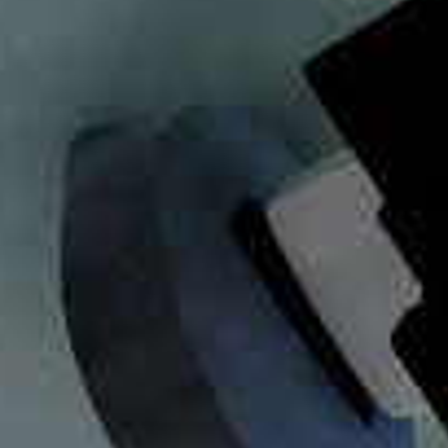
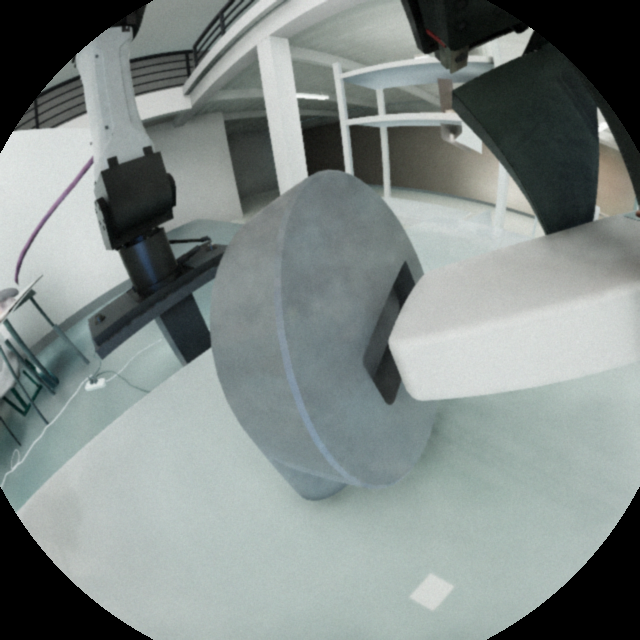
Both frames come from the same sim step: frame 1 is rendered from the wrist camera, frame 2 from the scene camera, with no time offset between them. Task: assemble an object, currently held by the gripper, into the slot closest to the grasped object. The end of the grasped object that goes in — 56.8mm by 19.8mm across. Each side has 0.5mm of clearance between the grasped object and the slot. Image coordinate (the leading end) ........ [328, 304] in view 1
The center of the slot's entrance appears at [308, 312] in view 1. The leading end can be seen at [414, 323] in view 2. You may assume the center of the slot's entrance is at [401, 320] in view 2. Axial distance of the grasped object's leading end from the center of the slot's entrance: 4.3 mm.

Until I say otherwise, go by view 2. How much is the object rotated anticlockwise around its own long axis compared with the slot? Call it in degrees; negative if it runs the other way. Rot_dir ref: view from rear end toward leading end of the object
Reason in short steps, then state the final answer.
Across its leading end, its midline runs from [405, 297] to [422, 347]
Matched to the slot, that would run from [404, 299] to [423, 344]
So it's rolled about 9° clockwise
Final answer: -9

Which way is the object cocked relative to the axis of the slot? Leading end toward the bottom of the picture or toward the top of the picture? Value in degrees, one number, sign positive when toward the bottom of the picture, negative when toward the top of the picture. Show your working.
Leading end at [414, 323]
50 mm back along its center line: [567, 286]
If it were straight, that would be at [568, 291]
The difference has a component of 4.5 px toward the top of the picture
At about 3.67 px/mm, that's 4.5 / 3.67 = 1.2 mm
Its rear end leans asin(1.2 / 50) = 1° that way, so its leading end points toward the bottom of the picture
Final answer: 1

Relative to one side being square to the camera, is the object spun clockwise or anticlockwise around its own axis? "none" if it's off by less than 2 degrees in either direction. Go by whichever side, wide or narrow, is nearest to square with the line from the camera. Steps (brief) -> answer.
Across its leading end, its midline runs from [405, 297] to [422, 347]
Square to the camera, that would run from [408, 295] to [420, 351]
So it's rolled about 24° anticlockwise
Final answer: Anticlockwise
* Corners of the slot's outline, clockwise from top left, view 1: [246, 186], [376, 377], [369, 433], [225, 230]
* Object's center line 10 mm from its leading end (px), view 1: [367, 287]
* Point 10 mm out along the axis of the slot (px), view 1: [347, 294]
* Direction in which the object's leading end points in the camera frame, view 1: [-0.84, 0.41, 0.36]
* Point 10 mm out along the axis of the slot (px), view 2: [430, 314]
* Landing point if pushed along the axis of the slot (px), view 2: [402, 325]
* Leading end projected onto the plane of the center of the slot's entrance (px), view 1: [312, 312]
